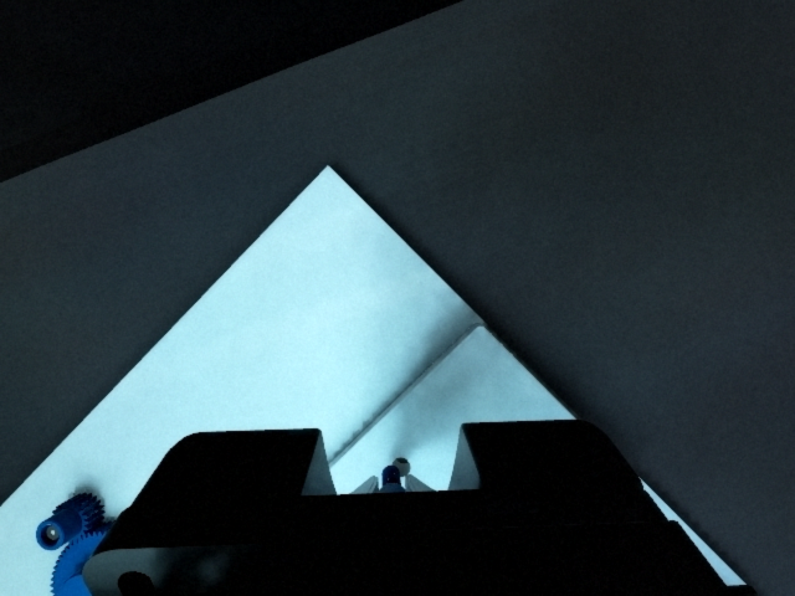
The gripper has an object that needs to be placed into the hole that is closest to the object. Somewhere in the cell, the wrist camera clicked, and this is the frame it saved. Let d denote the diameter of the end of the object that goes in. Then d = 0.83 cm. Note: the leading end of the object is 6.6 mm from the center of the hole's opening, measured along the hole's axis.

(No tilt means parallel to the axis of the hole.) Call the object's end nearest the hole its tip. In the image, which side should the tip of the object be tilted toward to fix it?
Right

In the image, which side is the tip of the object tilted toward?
Left
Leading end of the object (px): (390, 473)
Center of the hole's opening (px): (401, 467)
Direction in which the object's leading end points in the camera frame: [-0.04, -0.01, 1.00]
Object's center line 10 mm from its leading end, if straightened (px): (388, 484)
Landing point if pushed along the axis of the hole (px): (392, 467)
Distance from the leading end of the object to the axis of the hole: 4.1 mm
